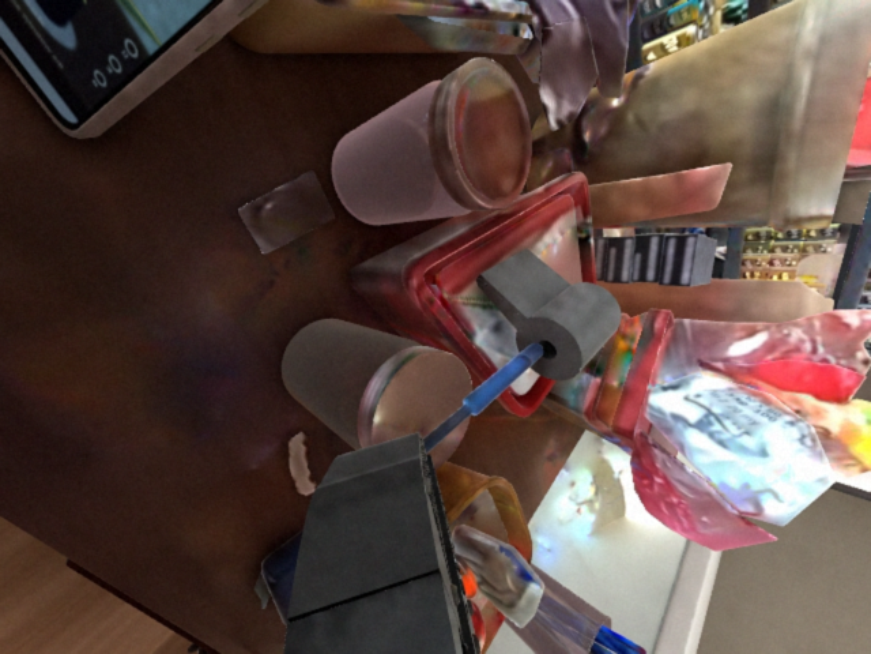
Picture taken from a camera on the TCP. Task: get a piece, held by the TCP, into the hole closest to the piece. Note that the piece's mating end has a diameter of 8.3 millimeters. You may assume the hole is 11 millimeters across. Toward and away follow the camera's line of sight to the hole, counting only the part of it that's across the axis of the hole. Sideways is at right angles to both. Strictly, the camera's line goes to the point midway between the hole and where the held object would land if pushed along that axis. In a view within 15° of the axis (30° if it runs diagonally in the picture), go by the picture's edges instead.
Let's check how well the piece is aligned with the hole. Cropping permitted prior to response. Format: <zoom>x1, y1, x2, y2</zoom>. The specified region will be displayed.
<zoom>470, 270, 610, 410</zoom>
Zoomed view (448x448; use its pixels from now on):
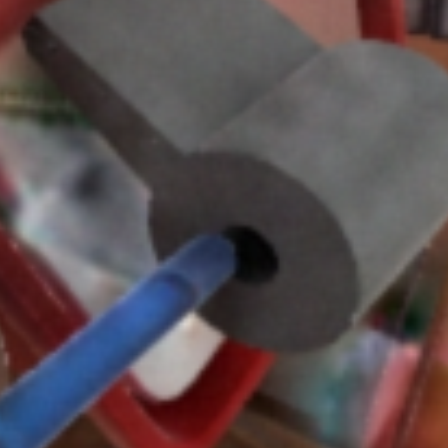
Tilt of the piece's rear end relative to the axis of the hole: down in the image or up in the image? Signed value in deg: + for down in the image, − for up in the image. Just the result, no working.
-1
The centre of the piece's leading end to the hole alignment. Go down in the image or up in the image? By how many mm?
down, 3.3 mm
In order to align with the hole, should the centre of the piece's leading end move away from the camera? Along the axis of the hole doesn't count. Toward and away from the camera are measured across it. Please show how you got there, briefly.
Leading end at (221, 249), hole at (246, 255)
Gap along the axis ≈ 0.4 mm
Pushed straight in, it lands at (222, 248)
Its miss has a component of 11.1 px away from the camera
Scale that way ≈ 4.61 px/mm
Offset = 11.1 / 4.61 = 2.4 mm
=> no
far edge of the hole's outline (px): (227, 272)
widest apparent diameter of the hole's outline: 72 px
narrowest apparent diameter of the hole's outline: 50 px
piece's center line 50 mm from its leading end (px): (18, 424)
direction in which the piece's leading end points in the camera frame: [0.72, -0.44, 0.54]
